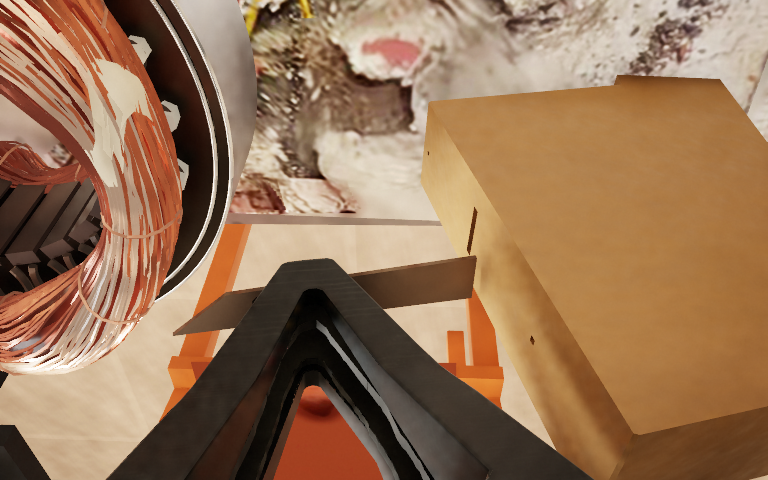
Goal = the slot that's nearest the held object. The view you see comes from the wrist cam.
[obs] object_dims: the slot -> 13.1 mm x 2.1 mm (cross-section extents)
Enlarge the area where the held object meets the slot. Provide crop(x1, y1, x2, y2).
crop(320, 140, 550, 370)
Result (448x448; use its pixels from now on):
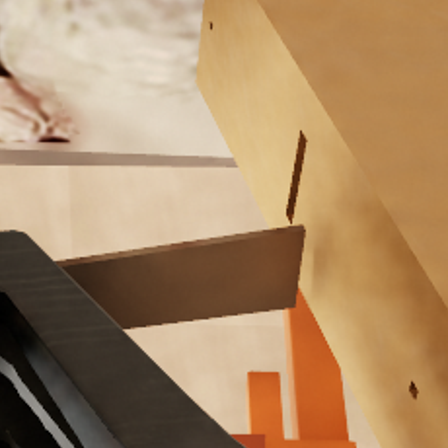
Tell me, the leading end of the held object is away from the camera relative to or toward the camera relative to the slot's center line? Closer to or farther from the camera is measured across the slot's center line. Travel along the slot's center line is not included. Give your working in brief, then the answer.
Leading end at [299, 267], slot at [296, 178]
Gap along the axis ≈ 2.5 mm
Pushed straight in, it lands at [319, 263]
Its miss has a component of 10.7 px toward the camera
Scale that way ≈ 3.1 px/mm
Offset = 10.7 / 3.1 = 3.5 mm
So: Toward
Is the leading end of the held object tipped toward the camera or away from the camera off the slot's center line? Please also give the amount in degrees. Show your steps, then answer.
If it were straight, the held object would be seen about 70° from end-on
It's seen about 72° from end-on
Its back end leans 72 - 70 = 2° away from the camera, so its leading end points toward the camera
So: 2° toward
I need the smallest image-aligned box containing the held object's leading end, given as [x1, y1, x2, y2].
[292, 224, 306, 308]
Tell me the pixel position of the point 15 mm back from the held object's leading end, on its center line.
[171, 286]
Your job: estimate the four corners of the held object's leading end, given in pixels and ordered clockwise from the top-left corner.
[303, 224], [306, 229], [295, 308], [292, 302]
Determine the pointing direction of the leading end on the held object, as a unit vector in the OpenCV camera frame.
[0.97, -0.13, 0.19]
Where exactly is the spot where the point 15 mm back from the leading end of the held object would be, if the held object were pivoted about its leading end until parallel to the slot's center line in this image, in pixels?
[172, 286]
